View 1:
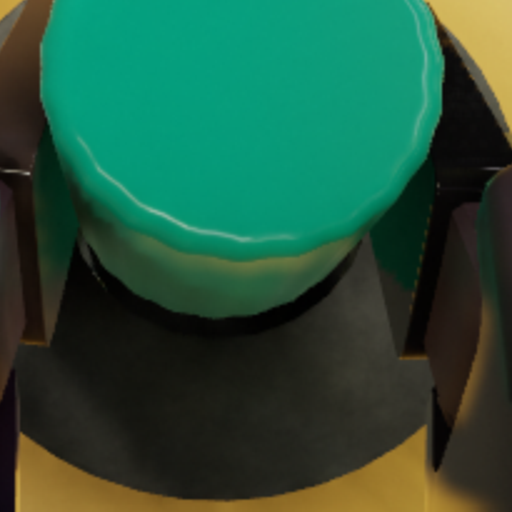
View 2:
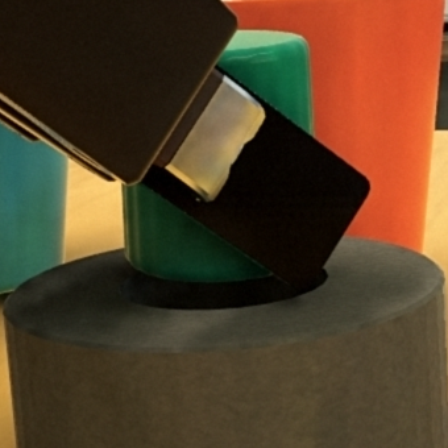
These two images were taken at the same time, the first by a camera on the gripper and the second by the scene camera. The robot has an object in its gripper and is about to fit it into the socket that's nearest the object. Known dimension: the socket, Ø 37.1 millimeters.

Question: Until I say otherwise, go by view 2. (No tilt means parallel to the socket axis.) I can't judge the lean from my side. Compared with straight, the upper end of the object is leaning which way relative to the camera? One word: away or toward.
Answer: toward
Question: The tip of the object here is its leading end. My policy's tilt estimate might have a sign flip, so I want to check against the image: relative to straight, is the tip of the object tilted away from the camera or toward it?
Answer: The tip is tilted away from the camera.
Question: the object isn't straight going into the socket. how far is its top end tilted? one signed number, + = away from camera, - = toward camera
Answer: -3°
